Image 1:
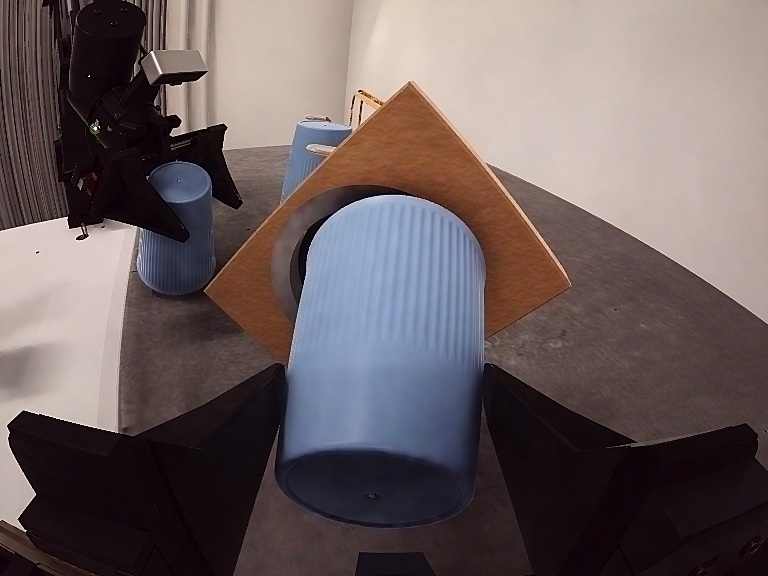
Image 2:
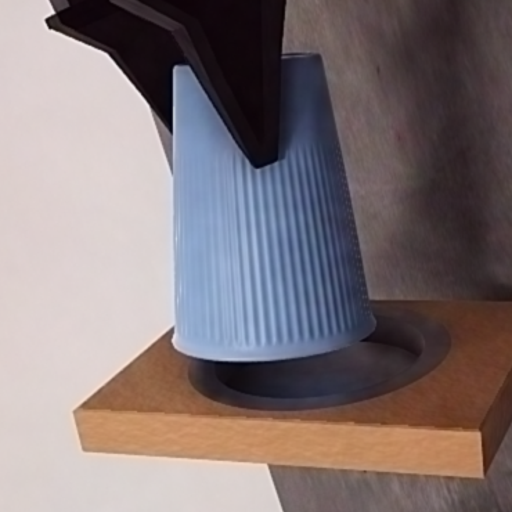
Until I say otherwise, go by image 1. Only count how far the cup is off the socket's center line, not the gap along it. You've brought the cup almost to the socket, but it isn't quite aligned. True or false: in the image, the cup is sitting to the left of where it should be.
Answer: False
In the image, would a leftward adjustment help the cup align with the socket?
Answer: Yes
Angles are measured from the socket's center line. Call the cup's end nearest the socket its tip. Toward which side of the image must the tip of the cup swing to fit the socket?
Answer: Right
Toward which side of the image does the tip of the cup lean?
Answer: Left
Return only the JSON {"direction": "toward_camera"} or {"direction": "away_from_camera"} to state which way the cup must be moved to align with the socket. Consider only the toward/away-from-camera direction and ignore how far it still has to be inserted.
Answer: {"direction": "away_from_camera"}
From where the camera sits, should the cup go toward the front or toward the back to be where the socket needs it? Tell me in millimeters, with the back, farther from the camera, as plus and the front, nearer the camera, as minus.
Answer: +15.9 mm
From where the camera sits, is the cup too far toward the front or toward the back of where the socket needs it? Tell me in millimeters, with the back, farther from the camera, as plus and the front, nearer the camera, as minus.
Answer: -15.9 mm
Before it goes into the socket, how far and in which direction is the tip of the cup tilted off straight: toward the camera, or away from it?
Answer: 4° toward the camera
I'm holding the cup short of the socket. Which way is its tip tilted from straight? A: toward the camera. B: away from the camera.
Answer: A
